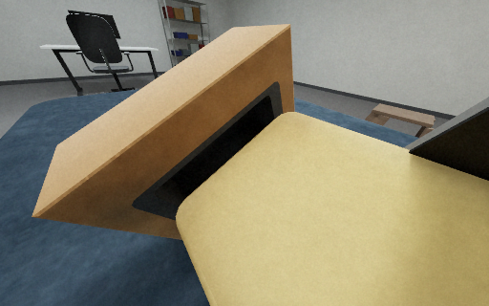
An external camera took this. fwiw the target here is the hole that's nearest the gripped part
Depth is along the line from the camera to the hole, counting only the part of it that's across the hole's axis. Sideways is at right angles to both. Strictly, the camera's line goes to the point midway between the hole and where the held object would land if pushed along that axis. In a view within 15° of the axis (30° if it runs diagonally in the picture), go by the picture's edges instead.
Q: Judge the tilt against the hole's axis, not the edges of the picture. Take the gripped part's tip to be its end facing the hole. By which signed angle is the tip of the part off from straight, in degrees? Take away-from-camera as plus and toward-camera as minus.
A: +2°

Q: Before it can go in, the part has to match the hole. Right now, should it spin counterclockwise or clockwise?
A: counterclockwise
